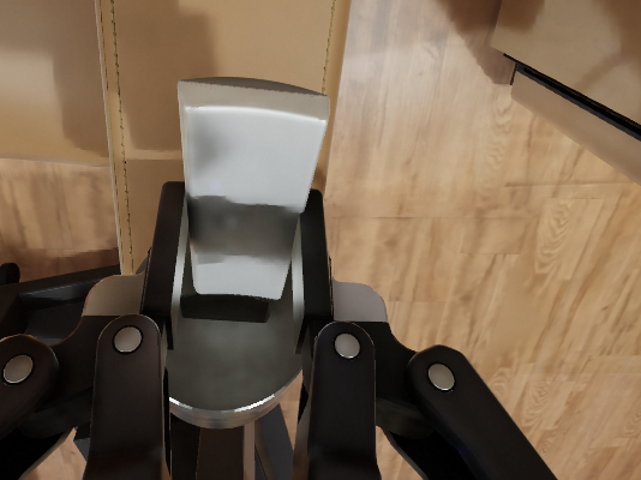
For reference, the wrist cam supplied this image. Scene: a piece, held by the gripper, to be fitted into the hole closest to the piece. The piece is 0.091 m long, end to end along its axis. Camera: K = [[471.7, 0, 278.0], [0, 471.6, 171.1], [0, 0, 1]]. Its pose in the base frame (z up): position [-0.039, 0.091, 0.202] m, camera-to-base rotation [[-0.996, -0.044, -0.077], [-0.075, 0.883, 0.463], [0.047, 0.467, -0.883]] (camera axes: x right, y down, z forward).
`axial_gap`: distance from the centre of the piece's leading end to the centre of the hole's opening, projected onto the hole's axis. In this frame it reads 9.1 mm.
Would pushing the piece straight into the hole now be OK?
No. Tilt the piece's rear end 3.8° nearer to the camera, pivoting on its leading end. Shift the piece 4.7 mm to the left and 3.4 mm nearer to the camera. Then guide it straight in.
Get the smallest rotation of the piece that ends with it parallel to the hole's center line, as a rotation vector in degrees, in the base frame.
[-4, 0, 0]
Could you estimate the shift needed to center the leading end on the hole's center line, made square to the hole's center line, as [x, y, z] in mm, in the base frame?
[4.7, 1.5, 3.0]
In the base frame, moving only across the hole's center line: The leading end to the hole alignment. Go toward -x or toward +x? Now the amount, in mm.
4.7 mm +x
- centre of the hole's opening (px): (224, 304)
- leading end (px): (238, 286)
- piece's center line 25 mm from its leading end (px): (241, 252)
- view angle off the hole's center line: 18.6°
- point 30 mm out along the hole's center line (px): (224, 272)
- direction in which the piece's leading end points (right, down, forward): [-0.10, 0.62, 0.78]
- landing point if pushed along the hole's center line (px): (237, 295)
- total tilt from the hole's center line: 3.9°
